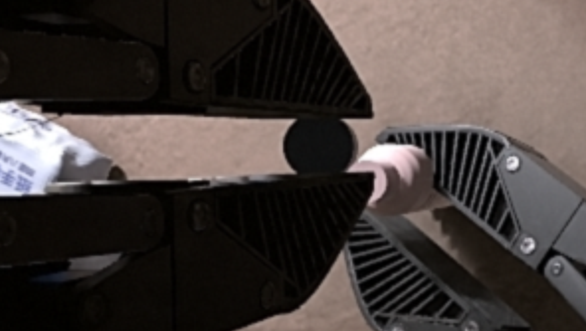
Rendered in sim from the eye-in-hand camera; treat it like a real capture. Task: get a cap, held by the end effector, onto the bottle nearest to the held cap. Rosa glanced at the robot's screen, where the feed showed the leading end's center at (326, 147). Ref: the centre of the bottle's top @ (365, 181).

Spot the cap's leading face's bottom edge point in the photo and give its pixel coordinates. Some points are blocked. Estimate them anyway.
(326, 178)
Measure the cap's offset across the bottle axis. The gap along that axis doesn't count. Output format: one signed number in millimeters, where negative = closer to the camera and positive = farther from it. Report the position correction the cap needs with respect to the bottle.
-1
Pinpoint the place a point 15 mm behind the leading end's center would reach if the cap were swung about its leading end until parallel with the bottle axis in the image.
(297, 146)
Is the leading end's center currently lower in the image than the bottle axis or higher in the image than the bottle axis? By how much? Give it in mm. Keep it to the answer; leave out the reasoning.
higher, 9 mm
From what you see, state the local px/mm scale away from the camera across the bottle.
3.6
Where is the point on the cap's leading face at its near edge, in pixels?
(358, 146)
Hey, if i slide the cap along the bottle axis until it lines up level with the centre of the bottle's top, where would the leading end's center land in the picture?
(359, 148)
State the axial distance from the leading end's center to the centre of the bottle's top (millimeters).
21 mm
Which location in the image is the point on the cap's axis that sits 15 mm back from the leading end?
(317, 146)
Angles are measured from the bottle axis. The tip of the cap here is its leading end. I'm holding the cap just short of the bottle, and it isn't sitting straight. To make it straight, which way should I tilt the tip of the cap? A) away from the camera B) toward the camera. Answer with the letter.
B
